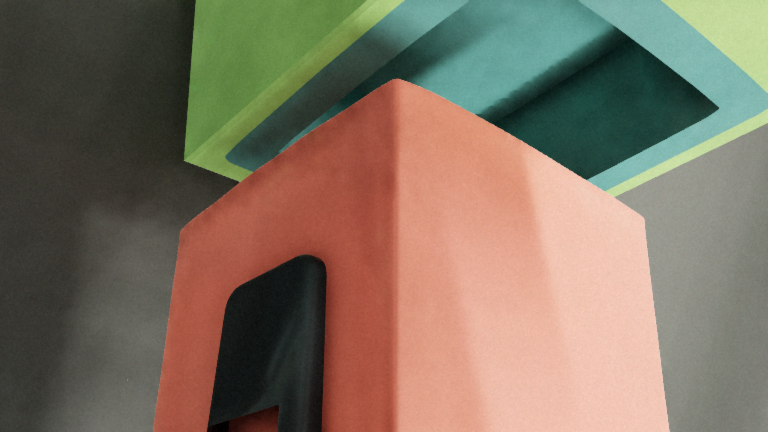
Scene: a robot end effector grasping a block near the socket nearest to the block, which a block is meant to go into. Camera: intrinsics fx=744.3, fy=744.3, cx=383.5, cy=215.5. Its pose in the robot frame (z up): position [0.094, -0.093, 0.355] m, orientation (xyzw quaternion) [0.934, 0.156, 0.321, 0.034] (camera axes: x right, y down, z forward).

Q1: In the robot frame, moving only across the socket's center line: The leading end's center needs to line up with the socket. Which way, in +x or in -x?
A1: +x
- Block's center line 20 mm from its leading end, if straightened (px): [414, 320]
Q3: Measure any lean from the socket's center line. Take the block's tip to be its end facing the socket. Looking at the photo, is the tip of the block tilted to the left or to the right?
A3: To the right.
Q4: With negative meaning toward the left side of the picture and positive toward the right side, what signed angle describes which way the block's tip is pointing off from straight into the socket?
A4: +4°
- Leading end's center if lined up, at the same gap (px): [510, 213]
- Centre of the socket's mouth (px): [496, 131]
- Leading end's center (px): [404, 222]
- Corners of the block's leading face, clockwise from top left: [173, 228], [407, 58], [645, 215], [403, 315]
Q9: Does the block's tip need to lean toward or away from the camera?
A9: It needs to lean toward the camera.
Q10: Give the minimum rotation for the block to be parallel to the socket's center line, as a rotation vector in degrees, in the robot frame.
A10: [-2, 2, 3]
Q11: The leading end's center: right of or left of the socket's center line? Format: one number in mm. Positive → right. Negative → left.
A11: -20.1
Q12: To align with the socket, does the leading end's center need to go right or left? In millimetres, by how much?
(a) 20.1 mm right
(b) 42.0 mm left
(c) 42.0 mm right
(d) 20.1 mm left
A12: a
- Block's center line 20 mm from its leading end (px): [405, 320]
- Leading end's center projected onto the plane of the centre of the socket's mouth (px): [396, 139]
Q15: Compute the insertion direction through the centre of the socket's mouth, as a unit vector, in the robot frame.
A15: [0.01, 0.82, -0.57]
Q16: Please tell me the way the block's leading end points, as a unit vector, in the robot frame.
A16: [0.09, 0.84, -0.54]
